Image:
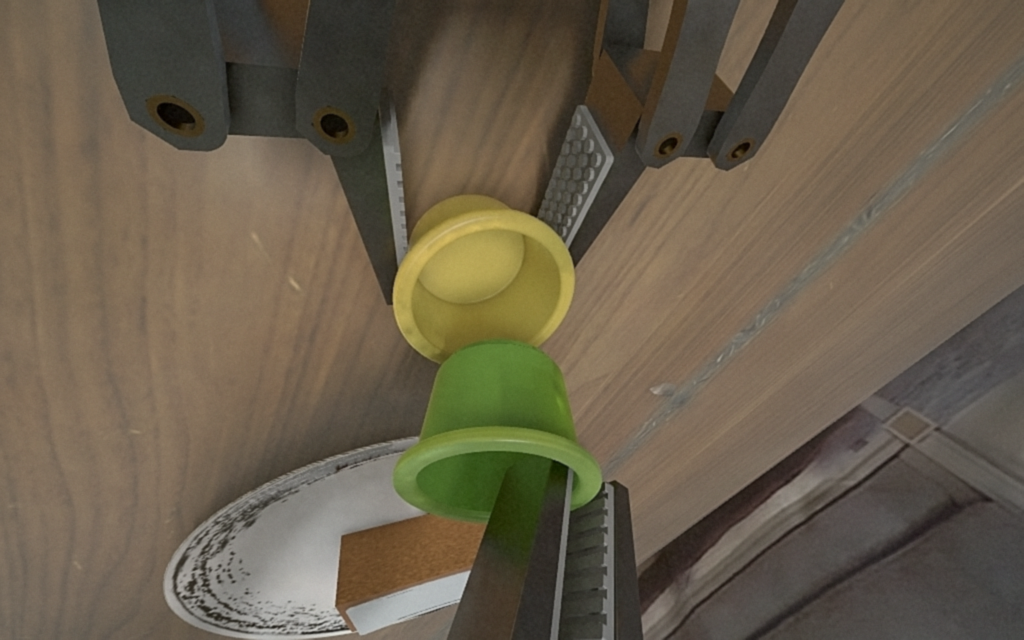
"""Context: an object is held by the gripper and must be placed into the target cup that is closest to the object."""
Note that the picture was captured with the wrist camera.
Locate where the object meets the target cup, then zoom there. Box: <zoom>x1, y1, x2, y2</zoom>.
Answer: <zoom>240, 170, 690, 620</zoom>
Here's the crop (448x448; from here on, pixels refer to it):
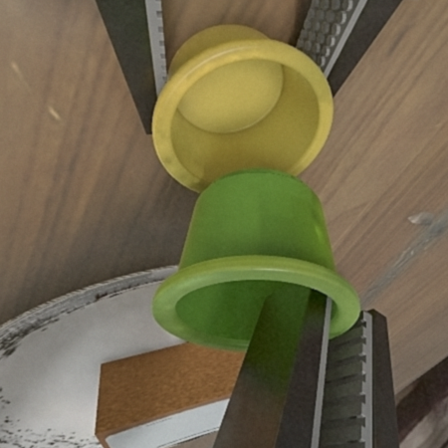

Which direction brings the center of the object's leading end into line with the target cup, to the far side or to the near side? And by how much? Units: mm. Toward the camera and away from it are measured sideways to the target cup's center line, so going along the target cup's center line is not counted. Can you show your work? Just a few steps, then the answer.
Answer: Leading end at [259, 207], target cup at [249, 133]
Gap along the axis ≈ 8.8 mm
Pushed straight in, it lands at [252, 188]
Its miss has a component of 51.9 px to the far side
Scale that way ≈ 2.36 px/mm
Offset = 51.9 / 2.36 = 22.0 mm
So: 22.0 mm to the near side

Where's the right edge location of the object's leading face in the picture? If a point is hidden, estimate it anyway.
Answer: [315, 198]

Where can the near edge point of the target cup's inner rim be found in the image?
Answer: [225, 65]

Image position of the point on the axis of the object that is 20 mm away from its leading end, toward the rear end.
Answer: [257, 265]

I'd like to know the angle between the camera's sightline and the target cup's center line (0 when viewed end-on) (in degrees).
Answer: 37

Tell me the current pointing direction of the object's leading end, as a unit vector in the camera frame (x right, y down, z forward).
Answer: [-0.01, -0.68, 0.73]

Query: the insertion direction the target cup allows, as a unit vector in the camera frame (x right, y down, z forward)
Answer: [-0.28, -0.59, 0.76]

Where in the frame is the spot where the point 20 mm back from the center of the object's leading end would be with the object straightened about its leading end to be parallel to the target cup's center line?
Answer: [277, 259]

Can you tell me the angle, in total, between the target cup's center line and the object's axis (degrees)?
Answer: 17
